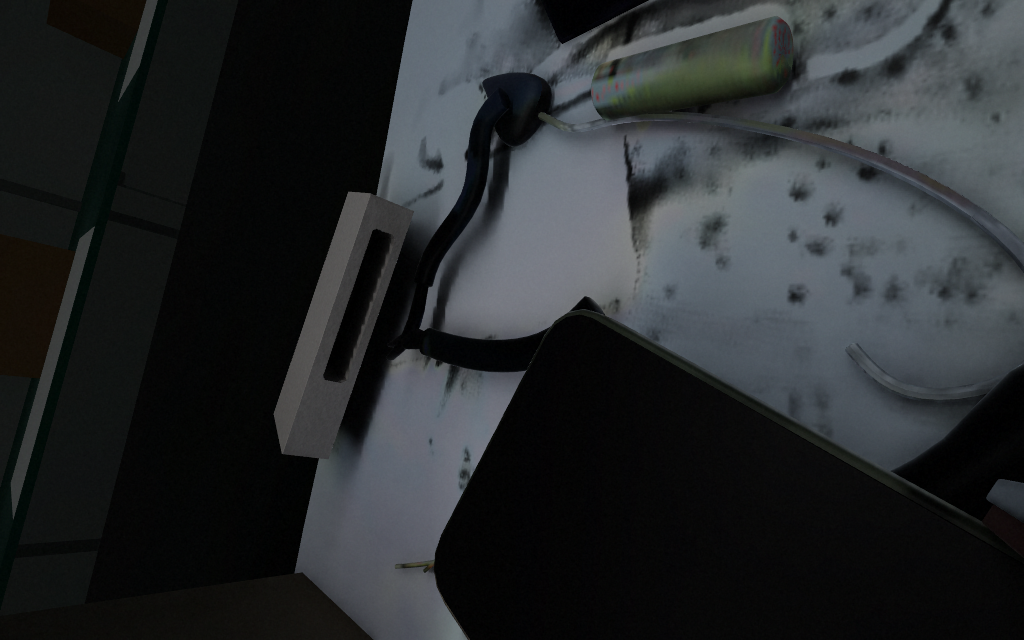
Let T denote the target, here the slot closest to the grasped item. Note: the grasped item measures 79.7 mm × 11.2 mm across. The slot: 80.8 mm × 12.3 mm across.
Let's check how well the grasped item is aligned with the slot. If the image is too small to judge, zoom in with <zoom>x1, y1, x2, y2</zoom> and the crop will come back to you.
<zoom>140, 10, 740, 610</zoom>
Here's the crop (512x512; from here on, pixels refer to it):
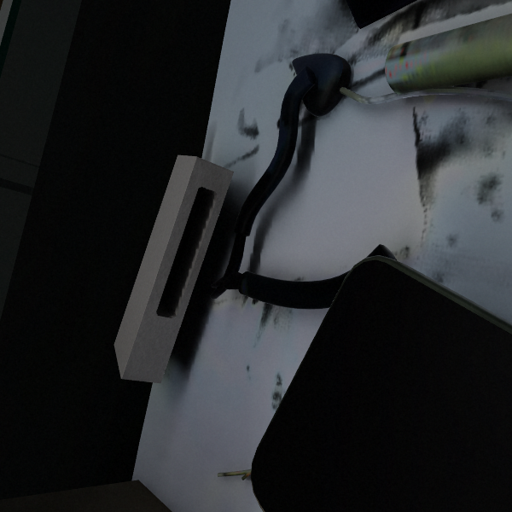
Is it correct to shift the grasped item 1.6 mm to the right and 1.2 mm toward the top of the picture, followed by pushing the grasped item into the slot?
No. That move goes the wrong way. Swing the grasped item's rear end 10° to the left and 12° toward the top of the picture, pivoting on its leading end. Turn it 3° anticlockwise, as seen from its rear end. Move the grasped item 1.6 mm to the left and 1.2 mm toward the top of the picture. Then slide it straight in.
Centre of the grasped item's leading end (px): x=309, y=366
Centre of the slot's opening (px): x=187, y=253
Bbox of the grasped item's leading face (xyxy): [249, 263, 369, 460]
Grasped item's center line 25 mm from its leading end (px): x=366, y=421
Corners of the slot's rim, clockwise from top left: x=199, y=185, x=218, y=193, x=175, y=319, x=155, y=315
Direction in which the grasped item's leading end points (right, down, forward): [-0.60, -0.41, 0.68]
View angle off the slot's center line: 17°
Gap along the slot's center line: 154.3 mm
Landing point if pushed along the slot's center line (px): x=190, y=255
